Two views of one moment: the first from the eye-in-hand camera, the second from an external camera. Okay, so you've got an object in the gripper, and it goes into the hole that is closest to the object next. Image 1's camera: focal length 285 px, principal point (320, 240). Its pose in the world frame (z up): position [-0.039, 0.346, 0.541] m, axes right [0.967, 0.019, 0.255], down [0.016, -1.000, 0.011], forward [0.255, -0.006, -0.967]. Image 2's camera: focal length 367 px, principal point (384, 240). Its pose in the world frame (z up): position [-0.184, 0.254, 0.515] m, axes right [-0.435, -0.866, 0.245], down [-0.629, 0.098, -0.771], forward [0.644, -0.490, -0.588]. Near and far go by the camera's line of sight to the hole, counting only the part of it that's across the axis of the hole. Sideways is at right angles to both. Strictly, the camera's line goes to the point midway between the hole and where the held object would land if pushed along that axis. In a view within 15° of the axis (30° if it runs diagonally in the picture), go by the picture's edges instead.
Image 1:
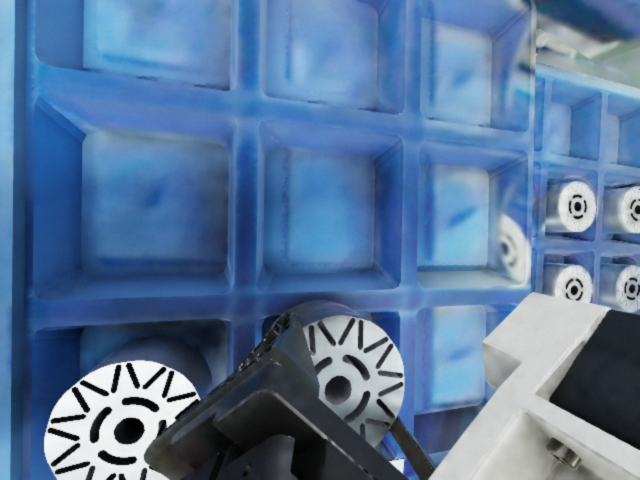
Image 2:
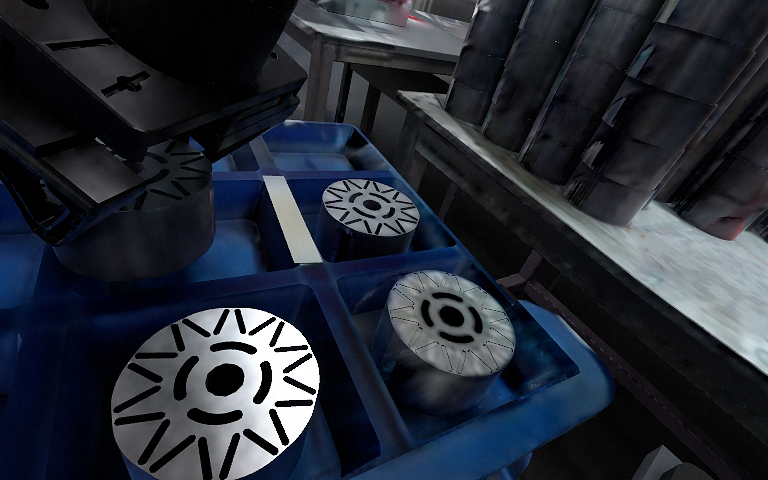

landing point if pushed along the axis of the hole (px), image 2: (142, 239)
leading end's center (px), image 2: (141, 232)
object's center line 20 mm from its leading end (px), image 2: (135, 202)
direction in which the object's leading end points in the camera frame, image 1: [-0.25, 0.01, 0.97]
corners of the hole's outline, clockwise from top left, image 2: (88, 182), (263, 179), (301, 268), (70, 300)
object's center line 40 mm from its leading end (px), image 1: (337, 389)
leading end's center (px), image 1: (318, 358)
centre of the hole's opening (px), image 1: (331, 392)
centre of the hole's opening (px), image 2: (192, 224)
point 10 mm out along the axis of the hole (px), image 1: (336, 400)

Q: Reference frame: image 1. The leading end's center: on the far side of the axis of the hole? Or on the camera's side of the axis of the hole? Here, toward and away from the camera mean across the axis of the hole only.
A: camera's side
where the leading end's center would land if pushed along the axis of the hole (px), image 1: (316, 355)
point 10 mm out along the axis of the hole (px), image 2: (191, 210)

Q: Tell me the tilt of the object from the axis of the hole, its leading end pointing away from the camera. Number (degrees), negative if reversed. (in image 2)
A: 0
